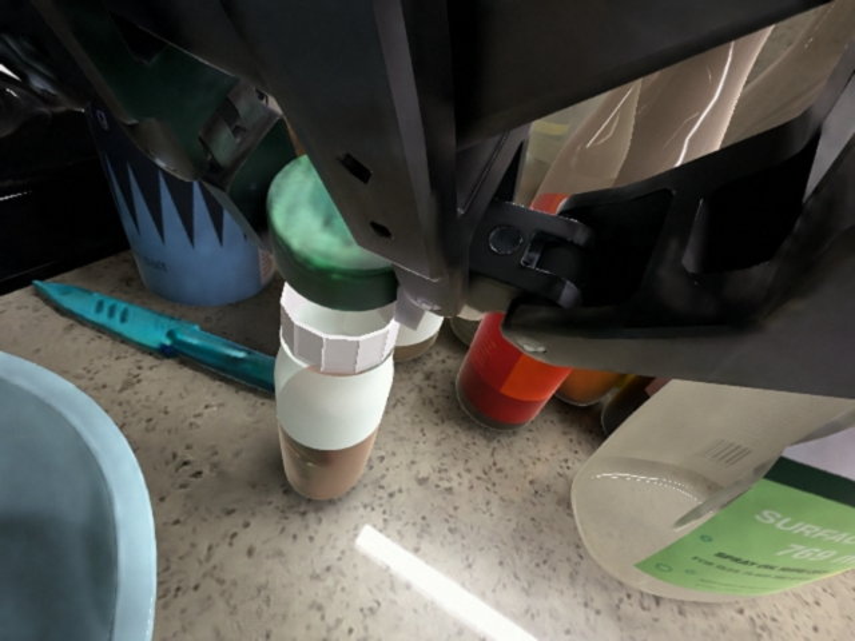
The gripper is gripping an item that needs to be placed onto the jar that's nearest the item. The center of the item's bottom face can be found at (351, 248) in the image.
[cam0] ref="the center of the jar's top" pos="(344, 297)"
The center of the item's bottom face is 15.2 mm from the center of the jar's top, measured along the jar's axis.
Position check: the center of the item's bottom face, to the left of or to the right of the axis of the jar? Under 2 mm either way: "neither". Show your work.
Lower end at (351, 248), jar at (344, 297)
Gap along the axis ≈ 15.2 mm
Pushed straight on, it lands at (346, 290)
Its miss has a component of 1.2 px right
Scale that way ≈ 3.34 px/mm
Offset = 1.2 / 3.34 = 0.4 mm
Answer: neither
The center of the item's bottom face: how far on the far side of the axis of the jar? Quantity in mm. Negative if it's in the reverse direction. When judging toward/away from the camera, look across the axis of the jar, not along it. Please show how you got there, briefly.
Lower end at (351, 248), jar at (344, 297)
Gap along the axis ≈ 15.2 mm
Pushed straight on, it lands at (346, 290)
Its miss has a component of 7.7 px to the far side
Scale that way ≈ 2.05 px/mm
Offset = 7.7 / 2.05 = 3.8 mm
Answer: 3.8
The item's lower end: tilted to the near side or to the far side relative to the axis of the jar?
Far side
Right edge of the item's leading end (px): (423, 259)
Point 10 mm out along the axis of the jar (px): (347, 270)
